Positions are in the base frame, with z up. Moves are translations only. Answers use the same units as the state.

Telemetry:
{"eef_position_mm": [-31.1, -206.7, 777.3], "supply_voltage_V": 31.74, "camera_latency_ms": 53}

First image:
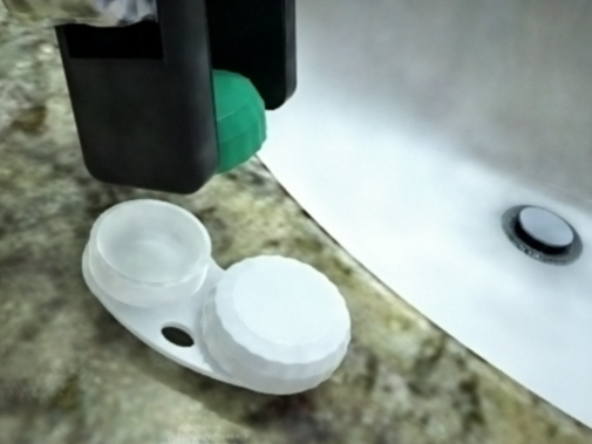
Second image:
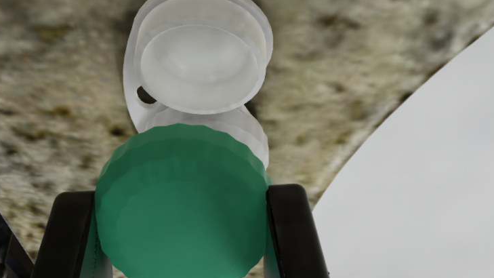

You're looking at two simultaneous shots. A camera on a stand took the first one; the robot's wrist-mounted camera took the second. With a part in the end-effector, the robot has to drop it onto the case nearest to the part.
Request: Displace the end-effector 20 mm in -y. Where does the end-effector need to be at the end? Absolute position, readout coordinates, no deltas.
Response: [-31.1, -226.7, 777.3]
